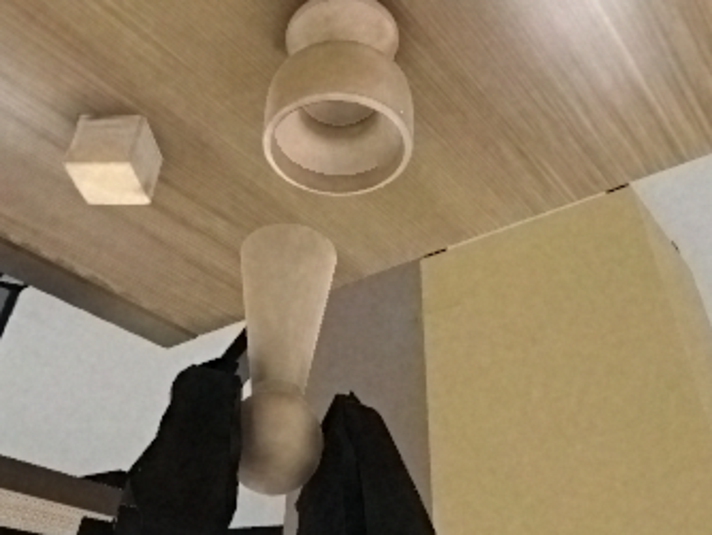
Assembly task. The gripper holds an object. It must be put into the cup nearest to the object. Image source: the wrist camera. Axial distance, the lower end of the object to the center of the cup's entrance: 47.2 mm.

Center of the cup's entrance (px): (336, 150)
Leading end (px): (288, 255)
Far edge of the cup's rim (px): (331, 191)
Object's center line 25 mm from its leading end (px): (281, 337)
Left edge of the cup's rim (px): (270, 145)
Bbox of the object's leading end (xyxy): [240, 222, 336, 285]
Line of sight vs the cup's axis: 47°
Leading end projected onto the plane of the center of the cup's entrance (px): (302, 126)
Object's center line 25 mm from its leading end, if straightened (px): (278, 344)

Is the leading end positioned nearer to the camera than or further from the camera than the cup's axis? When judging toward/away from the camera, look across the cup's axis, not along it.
Nearer

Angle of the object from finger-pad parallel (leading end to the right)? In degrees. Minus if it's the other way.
-1

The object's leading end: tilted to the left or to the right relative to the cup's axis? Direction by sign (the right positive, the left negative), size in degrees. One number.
-1

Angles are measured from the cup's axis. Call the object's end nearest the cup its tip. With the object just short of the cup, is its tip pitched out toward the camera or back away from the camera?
Back away from the camera

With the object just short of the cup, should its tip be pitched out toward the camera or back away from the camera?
Out toward the camera
